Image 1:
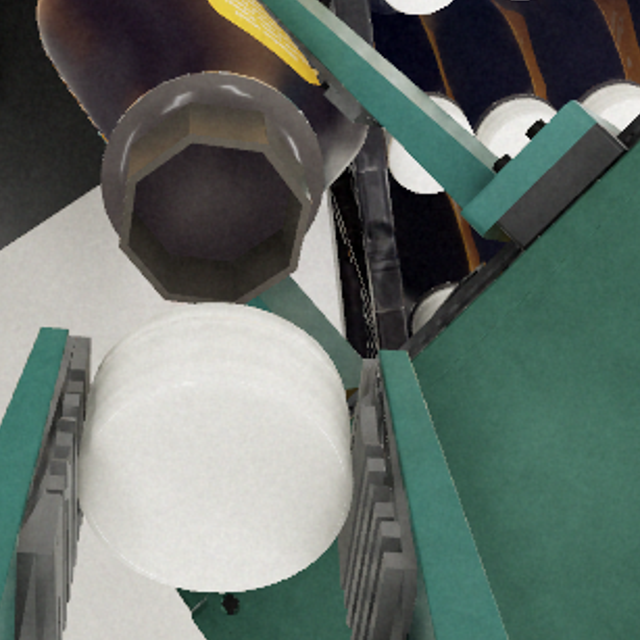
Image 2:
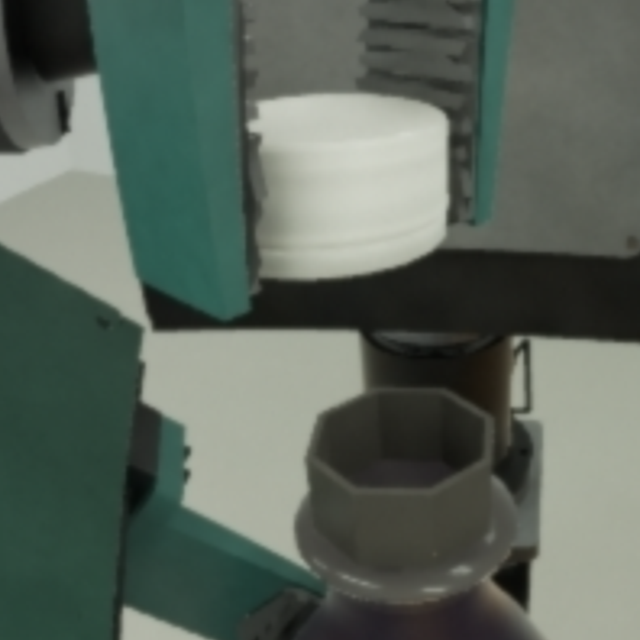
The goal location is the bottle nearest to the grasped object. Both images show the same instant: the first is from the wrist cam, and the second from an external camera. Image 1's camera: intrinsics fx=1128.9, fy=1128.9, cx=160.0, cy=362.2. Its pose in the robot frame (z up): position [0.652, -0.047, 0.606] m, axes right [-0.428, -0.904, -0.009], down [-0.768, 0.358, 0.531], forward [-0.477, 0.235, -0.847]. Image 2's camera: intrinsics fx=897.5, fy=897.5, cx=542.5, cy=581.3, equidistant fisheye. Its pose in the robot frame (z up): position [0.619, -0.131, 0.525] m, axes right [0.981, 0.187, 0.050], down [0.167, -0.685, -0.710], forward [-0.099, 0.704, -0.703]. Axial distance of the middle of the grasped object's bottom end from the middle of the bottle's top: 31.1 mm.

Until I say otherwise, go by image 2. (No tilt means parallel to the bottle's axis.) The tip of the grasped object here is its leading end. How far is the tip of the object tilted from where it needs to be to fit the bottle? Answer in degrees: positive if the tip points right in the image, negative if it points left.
-2°
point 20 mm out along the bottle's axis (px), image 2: (395, 325)
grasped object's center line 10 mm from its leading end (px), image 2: (321, 171)
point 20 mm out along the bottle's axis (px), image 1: (217, 285)
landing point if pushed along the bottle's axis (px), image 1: (211, 306)
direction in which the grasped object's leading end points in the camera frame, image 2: [-0.08, 0.75, 0.66]
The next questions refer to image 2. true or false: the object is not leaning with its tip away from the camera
true
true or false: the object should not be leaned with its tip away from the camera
false
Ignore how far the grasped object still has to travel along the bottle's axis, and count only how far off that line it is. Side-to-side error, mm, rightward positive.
-9.9 mm
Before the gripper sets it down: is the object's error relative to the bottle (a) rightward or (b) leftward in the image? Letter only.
b
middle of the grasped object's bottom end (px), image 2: (323, 234)
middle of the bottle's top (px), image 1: (213, 226)
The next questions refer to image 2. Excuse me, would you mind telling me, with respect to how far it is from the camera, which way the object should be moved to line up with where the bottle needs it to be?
Nearer the camera
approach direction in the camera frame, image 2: [-0.05, 0.71, 0.70]
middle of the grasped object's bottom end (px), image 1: (217, 411)
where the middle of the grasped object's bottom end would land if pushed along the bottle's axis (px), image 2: (338, 404)
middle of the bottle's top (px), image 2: (401, 435)
